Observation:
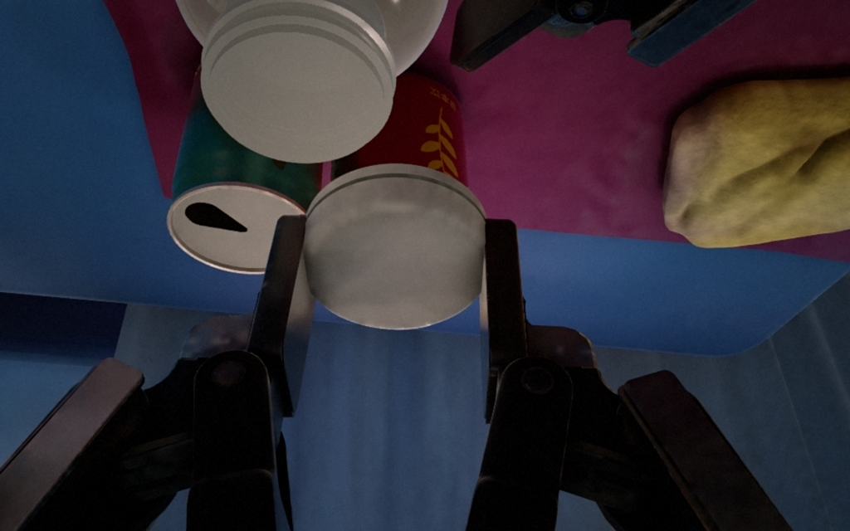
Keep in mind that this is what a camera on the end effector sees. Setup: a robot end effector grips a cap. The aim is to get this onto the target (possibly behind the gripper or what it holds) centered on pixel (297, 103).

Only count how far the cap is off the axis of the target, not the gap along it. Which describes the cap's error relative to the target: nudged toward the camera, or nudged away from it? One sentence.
It's nudged away from the camera.

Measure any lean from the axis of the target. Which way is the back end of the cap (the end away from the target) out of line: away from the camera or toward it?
Toward it

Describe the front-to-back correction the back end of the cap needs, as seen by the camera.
Leaning away from the camera

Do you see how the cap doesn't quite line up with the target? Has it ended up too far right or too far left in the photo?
It's ended up too far right.
